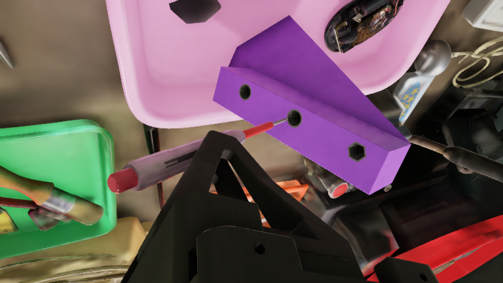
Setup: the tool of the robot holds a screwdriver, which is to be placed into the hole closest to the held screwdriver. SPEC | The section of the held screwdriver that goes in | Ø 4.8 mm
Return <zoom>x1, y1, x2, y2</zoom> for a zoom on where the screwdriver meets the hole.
<zoom>230, 60, 330, 160</zoom>
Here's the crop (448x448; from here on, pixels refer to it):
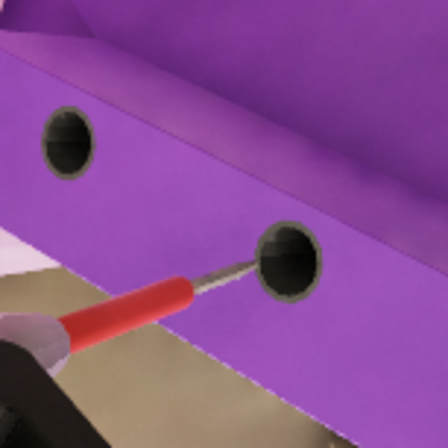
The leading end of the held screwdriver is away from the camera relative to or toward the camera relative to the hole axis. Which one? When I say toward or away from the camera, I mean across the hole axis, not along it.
Away
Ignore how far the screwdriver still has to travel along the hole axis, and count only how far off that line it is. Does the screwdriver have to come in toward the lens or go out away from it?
in
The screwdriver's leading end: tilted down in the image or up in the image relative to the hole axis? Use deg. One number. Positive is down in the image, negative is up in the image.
-8
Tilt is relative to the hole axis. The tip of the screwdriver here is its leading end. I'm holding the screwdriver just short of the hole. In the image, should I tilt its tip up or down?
Down
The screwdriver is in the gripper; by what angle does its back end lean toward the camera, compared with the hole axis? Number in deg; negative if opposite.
7
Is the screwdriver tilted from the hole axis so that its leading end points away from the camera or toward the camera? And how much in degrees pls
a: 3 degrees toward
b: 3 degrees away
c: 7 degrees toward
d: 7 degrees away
d
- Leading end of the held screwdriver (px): (255, 263)
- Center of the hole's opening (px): (288, 261)
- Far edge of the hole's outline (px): (259, 264)
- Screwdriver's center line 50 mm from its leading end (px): (65, 335)
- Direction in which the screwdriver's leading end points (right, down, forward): [0.55, -0.23, 0.80]
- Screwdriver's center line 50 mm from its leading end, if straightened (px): (19, 284)
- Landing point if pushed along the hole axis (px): (268, 262)
